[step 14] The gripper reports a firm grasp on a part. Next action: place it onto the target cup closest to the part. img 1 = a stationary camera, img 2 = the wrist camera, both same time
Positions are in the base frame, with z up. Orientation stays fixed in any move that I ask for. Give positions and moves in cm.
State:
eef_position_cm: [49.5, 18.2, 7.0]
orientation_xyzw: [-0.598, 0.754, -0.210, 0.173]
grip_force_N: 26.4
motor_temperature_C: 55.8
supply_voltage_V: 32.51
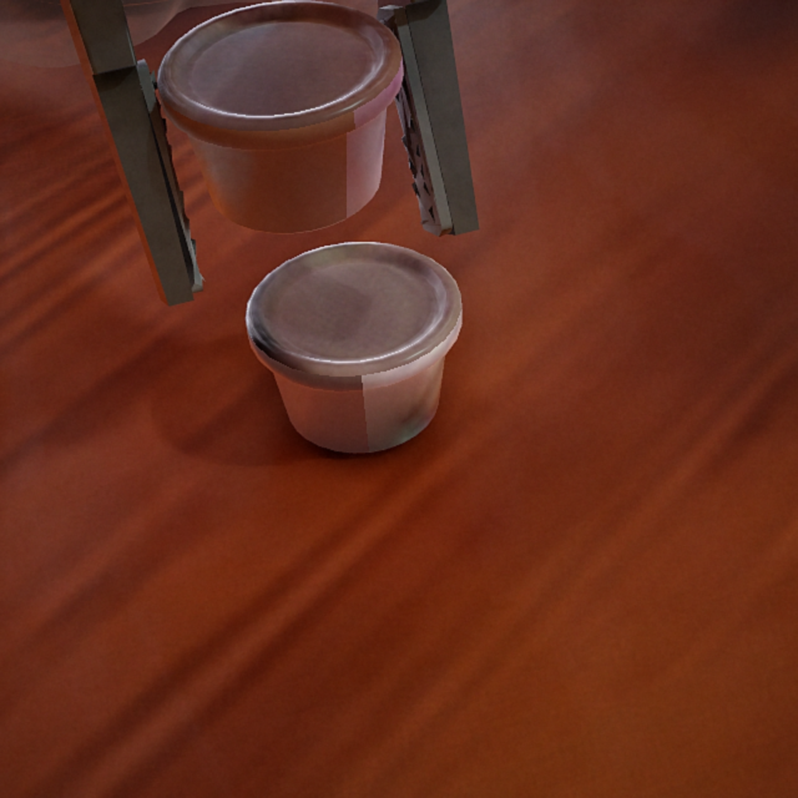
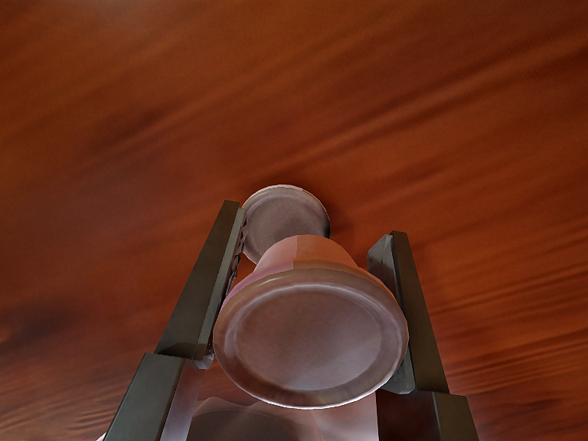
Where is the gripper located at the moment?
[49.5, 18.2, 7.0]

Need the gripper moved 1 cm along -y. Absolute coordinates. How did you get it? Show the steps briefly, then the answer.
Now at [49.5, 18.2, 7.0]
Move by [0.0, -1.0, 0.0]
x: 49.5 + 0.0 = 49.5
y: 18.2 - 1.0 = 17.2
z: 7.0 + 0.0 = 7.0
So: [49.5, 17.2, 7.0]

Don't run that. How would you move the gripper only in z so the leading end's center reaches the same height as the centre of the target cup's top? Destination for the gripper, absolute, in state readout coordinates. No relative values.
[49.5, 18.2, 4.0]
